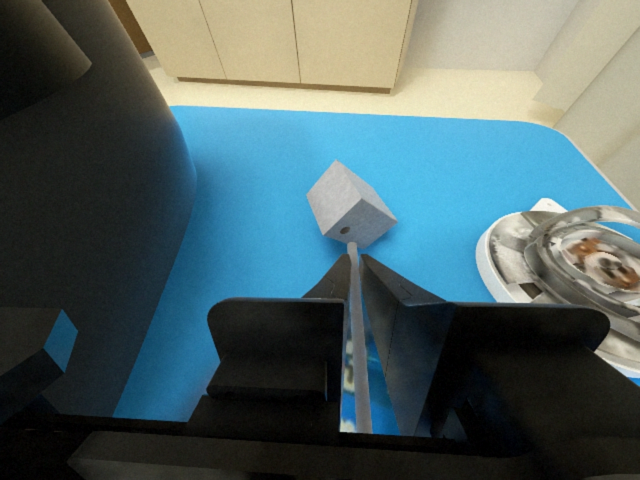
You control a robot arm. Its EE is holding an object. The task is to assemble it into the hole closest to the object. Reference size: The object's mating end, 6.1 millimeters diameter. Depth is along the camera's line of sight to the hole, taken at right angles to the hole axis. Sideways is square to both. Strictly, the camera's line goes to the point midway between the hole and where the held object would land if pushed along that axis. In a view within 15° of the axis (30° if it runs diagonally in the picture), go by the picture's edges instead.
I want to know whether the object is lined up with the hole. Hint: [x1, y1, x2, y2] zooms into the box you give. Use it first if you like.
[310, 210, 410, 310]
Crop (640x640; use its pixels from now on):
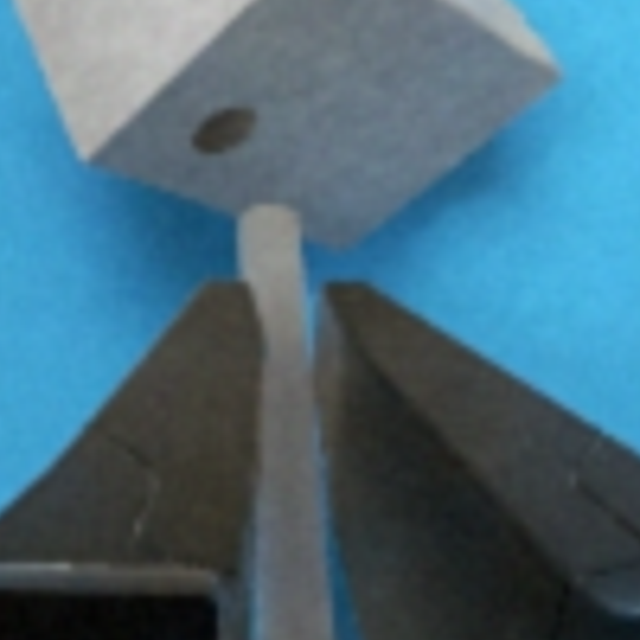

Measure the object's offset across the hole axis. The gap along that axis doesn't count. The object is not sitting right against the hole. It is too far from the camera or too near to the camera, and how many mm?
Too far from the camera, by 4.2 mm.

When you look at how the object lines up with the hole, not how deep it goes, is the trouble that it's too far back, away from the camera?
Yes

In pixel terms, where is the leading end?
(267, 218)

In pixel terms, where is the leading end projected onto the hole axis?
(259, 198)

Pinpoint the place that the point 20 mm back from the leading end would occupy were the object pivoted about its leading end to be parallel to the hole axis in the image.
(355, 389)

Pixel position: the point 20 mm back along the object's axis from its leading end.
(281, 402)

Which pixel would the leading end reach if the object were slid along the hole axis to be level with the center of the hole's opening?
(233, 152)

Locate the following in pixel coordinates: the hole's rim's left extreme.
(193, 147)

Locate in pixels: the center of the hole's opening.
(225, 130)

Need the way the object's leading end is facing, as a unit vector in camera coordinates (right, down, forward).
[0.03, -0.82, 0.57]

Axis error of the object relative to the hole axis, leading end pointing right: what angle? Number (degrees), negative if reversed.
+18.9
